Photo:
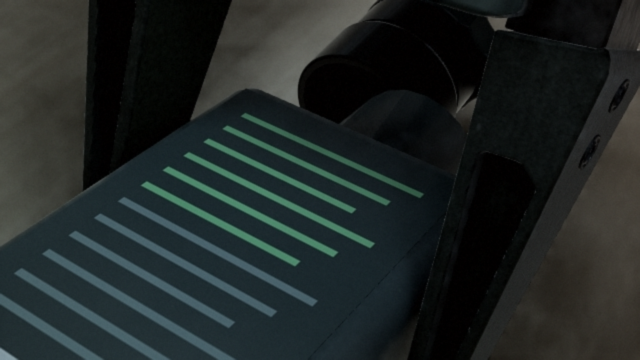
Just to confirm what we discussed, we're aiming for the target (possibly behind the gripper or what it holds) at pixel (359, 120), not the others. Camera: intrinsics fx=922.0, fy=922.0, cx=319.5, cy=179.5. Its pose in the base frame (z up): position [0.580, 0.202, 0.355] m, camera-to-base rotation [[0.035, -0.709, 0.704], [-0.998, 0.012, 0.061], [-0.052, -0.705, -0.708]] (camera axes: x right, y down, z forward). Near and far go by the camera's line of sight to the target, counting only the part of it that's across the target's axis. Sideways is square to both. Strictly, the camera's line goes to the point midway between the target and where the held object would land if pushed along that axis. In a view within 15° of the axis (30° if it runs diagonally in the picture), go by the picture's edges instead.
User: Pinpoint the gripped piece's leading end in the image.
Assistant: [413, 152]
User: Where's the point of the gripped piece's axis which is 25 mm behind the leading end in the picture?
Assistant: [353, 207]
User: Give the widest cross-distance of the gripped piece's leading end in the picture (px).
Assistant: 135
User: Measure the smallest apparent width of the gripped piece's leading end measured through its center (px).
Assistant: 101
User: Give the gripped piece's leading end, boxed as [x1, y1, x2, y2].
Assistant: [356, 90, 475, 210]
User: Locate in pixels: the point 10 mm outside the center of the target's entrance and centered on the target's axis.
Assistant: [336, 145]
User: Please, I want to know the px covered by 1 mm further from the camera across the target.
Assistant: 2.7
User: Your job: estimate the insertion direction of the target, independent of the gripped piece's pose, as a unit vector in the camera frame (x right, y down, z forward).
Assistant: [0.55, -0.61, 0.57]
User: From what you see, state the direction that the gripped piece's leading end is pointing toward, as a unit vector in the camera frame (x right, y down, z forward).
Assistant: [0.56, -0.47, 0.68]
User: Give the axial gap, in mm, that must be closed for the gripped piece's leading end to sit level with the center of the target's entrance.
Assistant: 5 mm
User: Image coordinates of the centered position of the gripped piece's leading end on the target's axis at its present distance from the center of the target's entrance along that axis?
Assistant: [347, 133]
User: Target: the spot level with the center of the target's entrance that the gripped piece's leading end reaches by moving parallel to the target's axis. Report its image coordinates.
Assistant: [424, 138]
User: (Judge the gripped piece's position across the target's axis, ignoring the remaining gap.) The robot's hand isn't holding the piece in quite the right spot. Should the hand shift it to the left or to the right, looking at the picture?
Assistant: It should shift it to the left.
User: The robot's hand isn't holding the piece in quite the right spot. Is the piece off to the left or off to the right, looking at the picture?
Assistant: It's off to the right.
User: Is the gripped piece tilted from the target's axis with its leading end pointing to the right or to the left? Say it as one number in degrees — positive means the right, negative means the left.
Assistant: 5.6
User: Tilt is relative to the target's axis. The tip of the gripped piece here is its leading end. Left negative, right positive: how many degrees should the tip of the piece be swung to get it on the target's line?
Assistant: -5.6°
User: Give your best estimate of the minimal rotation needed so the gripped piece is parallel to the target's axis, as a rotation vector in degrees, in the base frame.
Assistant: [-5, -9, 1]
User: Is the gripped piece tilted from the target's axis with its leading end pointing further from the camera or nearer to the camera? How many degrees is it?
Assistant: 8.5° further
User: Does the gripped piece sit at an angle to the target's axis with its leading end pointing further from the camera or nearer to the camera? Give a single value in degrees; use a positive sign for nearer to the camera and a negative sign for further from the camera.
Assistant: -8.5
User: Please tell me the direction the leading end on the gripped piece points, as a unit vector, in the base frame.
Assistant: [0.84, -0.52, -0.18]
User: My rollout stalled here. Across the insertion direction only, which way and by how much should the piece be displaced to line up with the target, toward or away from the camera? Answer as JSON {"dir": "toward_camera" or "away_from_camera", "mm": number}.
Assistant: {"dir": "away_from_camera", "mm": 10}
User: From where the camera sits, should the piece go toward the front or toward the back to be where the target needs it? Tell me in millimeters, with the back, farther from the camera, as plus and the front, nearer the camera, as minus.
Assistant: +10 mm
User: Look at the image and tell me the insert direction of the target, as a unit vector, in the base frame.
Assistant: [0.86, -0.52, 0.00]
